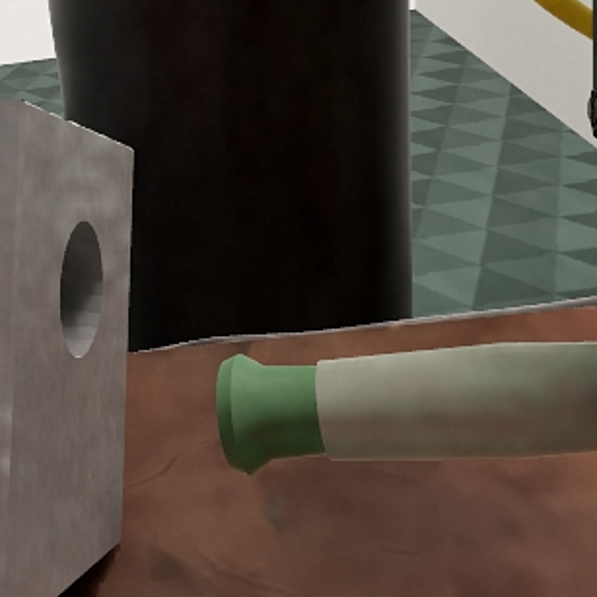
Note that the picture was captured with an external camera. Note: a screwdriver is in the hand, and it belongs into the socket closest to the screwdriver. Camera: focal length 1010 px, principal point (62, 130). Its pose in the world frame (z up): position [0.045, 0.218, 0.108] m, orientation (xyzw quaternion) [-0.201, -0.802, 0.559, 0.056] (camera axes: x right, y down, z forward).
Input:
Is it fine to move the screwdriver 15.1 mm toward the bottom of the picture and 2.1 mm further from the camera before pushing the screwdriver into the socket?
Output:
Not yet. That move goes the wrong way. Swing the screwdriver's rear end 8 degrees toward the bottom of the picture and 4 degrees further from the camera, pivoting on its leading end. Shift the screwdriver 15.1 mm toward the top of the picture and 2.1 mm further from the camera. Then guide it straight in.
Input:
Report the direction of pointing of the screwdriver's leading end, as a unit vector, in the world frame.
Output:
[0.76, -0.63, -0.15]
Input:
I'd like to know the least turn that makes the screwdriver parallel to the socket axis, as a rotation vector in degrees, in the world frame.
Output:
[-6, -7, -1]
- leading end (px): (230, 414)
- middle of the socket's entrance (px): (82, 288)
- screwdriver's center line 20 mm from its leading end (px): (392, 406)
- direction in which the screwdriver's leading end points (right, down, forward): [-0.92, 0.15, 0.37]
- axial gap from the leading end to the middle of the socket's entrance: 21.7 mm
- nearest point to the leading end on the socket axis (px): (237, 296)
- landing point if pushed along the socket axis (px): (70, 400)
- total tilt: 9 degrees
